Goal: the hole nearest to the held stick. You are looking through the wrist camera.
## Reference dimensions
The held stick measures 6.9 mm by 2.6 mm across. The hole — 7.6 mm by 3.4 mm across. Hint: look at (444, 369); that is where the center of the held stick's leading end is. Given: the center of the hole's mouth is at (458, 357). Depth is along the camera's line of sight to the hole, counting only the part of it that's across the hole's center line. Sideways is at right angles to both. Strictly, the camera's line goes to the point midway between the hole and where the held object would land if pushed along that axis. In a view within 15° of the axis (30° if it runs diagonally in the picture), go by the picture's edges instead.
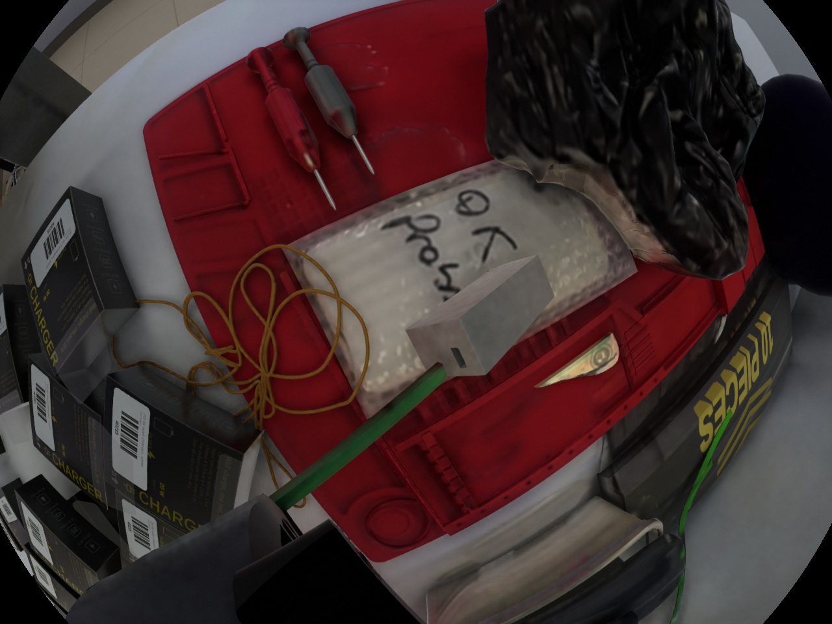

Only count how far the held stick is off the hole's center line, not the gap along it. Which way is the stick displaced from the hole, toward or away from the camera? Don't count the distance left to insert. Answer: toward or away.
away
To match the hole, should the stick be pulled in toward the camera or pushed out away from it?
Pulled in
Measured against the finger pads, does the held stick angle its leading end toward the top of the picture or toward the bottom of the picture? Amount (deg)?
Up, 1°
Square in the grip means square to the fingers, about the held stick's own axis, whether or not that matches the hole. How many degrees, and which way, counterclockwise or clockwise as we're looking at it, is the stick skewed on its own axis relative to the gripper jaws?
24 degrees clockwise
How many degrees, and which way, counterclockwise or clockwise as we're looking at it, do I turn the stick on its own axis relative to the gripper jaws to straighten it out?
24 degrees counterclockwise
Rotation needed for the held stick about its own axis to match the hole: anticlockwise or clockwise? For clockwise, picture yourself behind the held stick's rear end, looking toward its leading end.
Anticlockwise
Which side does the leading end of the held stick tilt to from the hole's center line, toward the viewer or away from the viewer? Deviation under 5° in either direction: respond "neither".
neither
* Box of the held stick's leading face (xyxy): [440, 361, 448, 377]
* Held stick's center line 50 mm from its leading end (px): (323, 470)
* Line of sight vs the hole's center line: 52°
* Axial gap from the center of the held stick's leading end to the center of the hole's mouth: 2.9 mm
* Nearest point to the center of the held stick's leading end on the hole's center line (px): (453, 362)
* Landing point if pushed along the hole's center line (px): (450, 364)
